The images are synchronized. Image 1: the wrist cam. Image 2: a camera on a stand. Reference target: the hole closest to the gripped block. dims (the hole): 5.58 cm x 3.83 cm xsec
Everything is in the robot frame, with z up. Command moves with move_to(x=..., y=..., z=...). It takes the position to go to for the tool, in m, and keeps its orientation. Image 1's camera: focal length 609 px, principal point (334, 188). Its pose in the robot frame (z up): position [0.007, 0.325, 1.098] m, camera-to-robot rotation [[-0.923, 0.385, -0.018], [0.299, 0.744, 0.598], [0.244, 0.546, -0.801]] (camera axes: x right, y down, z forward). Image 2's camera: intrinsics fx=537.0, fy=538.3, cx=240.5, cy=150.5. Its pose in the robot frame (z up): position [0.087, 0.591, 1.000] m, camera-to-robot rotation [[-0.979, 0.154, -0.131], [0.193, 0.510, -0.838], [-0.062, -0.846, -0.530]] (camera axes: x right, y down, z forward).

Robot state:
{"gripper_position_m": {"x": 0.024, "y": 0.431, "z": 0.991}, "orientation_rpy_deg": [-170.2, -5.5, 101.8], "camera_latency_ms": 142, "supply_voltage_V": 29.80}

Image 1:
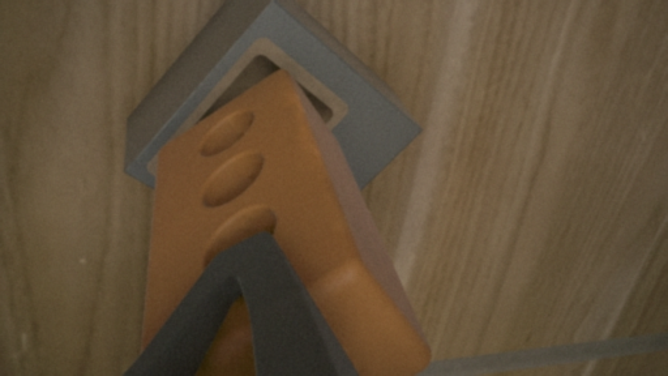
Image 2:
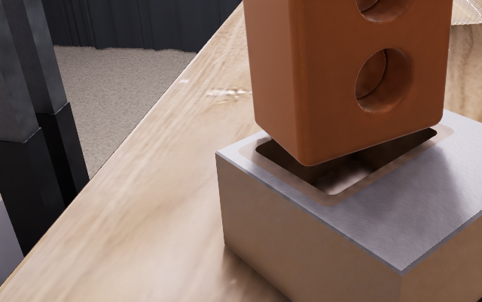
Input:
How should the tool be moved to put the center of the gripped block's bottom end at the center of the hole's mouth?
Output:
move_to(x=0.024, y=0.432, z=0.985)
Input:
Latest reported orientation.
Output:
[-170.2, -5.5, 101.8]
